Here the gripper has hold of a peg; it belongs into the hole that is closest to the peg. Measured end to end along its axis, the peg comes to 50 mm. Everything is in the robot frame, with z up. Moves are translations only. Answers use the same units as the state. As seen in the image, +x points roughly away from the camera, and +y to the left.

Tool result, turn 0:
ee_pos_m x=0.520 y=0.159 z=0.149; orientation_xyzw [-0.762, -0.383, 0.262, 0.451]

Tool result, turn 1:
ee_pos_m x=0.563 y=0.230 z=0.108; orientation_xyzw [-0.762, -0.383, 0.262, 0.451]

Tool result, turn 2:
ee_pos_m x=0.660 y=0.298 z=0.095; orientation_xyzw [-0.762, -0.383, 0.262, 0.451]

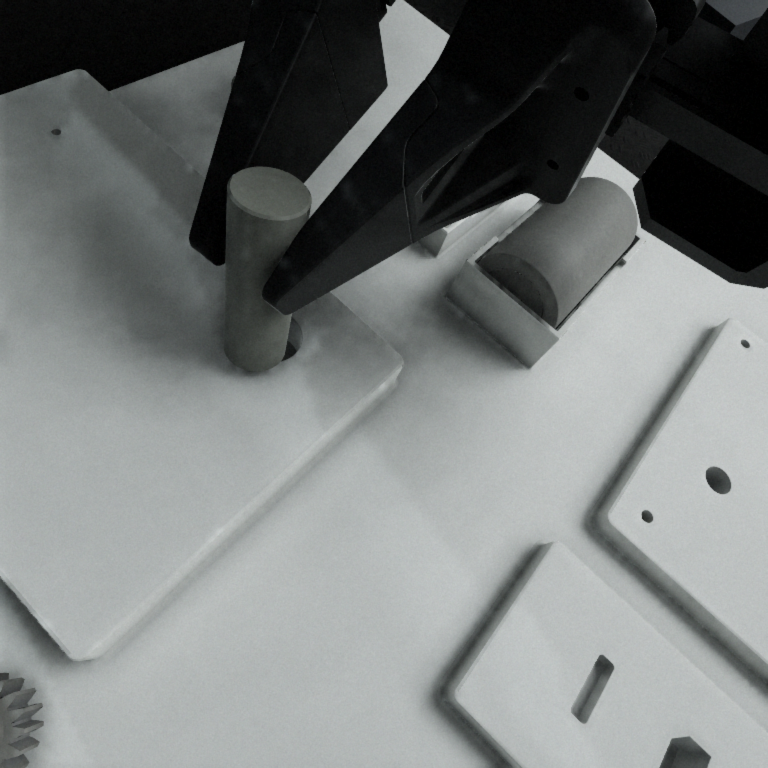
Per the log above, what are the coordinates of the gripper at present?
x=0.660 y=0.298 z=0.095
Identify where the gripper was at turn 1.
x=0.563 y=0.230 z=0.108
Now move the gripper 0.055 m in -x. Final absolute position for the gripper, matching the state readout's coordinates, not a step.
x=0.605 y=0.298 z=0.095
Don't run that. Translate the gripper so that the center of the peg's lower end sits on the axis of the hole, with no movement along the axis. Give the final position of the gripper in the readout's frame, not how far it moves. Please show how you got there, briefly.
Now at x=0.660 y=0.298 z=0.095
Move by x=0.006 y=-0.004 z=0.000
x: 0.660 + 0.006 = 0.666
y: 0.298 - 0.004 = 0.294
z: 0.095 + 0.000 = 0.095
Answer: x=0.666 y=0.294 z=0.095
